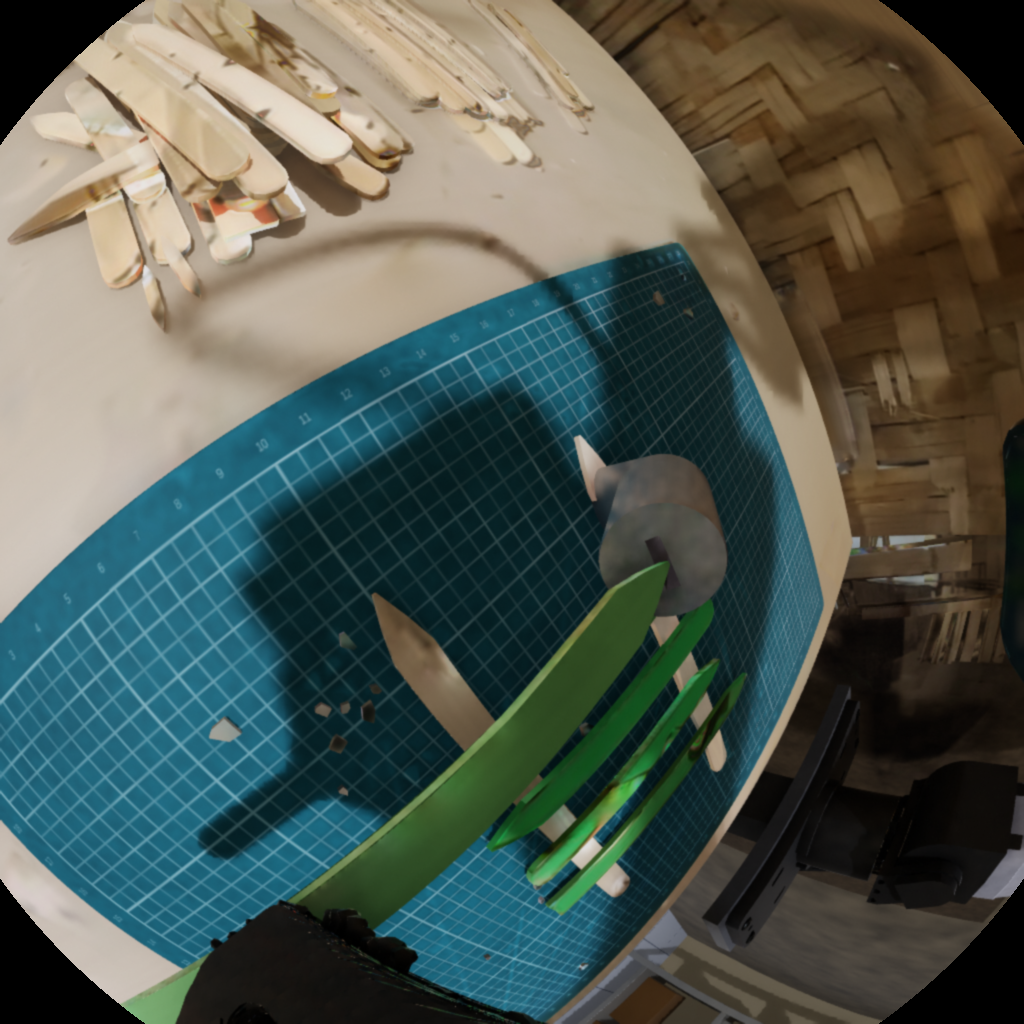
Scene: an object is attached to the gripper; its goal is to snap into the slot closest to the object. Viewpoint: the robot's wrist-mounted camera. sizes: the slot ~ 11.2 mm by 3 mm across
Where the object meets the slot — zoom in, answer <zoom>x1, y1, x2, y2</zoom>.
<zoom>510, 470, 800, 760</zoom>
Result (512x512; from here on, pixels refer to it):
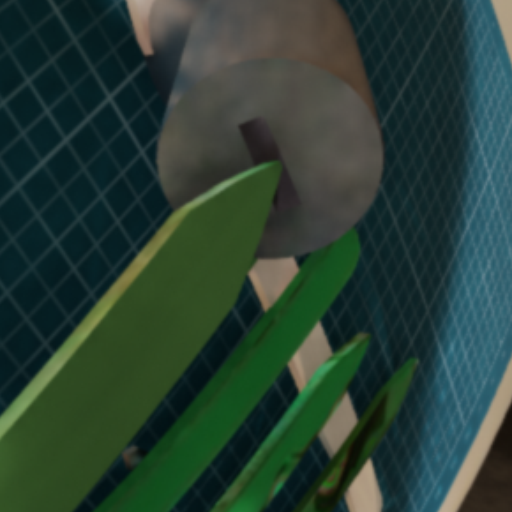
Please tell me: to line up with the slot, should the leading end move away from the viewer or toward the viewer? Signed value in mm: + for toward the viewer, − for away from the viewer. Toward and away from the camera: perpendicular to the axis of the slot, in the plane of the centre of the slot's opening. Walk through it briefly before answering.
Leading end at [273, 164], slot at [270, 165]
Gap along the axis ≈ 0.8 mm
Pushed straight in, it lands at [273, 160]
Its miss has a component of 4.9 px toward the viewer
Scale that way ≈ 8.53 px/mm
Offset = 4.9 / 8.53 = 0.6 mm
=> -0.6
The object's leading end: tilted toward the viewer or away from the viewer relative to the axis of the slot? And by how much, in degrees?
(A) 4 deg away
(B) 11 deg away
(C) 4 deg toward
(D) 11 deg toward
D
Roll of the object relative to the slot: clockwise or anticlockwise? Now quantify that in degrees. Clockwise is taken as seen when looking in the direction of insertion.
anticlockwise, 3 deg
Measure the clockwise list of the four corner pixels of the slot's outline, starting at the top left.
[236, 125], [263, 115], [301, 204], [275, 213]
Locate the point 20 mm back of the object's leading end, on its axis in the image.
[170, 298]
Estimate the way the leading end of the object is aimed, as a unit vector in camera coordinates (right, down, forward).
[0.65, -0.50, 0.57]
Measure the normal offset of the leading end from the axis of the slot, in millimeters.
0.7 mm
